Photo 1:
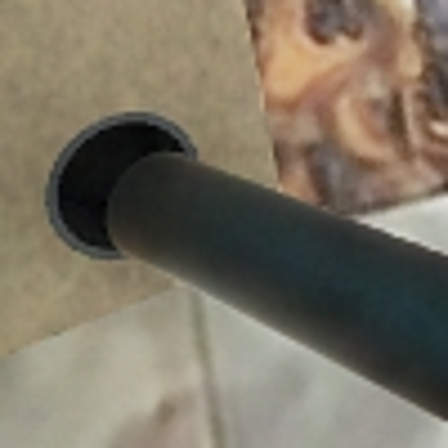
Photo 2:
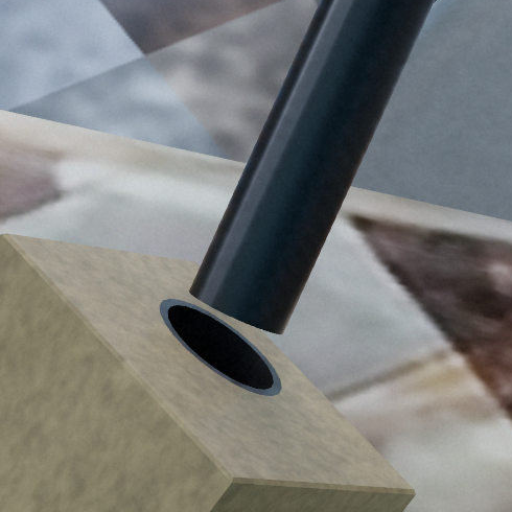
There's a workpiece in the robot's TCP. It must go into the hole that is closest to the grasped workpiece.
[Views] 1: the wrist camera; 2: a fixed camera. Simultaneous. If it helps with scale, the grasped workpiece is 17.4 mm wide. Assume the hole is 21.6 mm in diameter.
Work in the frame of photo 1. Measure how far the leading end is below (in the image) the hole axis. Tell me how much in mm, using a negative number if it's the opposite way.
2.4
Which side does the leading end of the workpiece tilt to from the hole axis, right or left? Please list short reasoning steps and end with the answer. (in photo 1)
Leading end at [156, 204]
50 mm back along its center line: [343, 287]
If it were straight, that would be at [247, 316]
The difference has a component of 103.9 px right
At about 7.43 px/mm, that's 103.9 / 7.43 = 14.0 mm
Its tail end leans asin(14.0 / 50) = 16° that way, so its leading end points left
Answer: left
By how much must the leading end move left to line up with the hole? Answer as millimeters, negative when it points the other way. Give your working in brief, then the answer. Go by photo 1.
Leading end at [156, 204], hole at [125, 185]
Gap along the axis ≈ 5.2 mm
Pushed straight in, it lands at [148, 195]
Its miss has a component of 23.1 px right
Scale that way ≈ 6.2 px/mm
Offset = 23.1 / 6.2 = 3.7 mm
Answer: 3.7
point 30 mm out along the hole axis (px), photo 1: [169, 242]
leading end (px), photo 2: [236, 312]
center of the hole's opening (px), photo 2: [220, 347]
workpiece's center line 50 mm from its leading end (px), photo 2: [358, 43]
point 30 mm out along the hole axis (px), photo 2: [323, 209]
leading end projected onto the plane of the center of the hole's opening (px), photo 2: [218, 335]
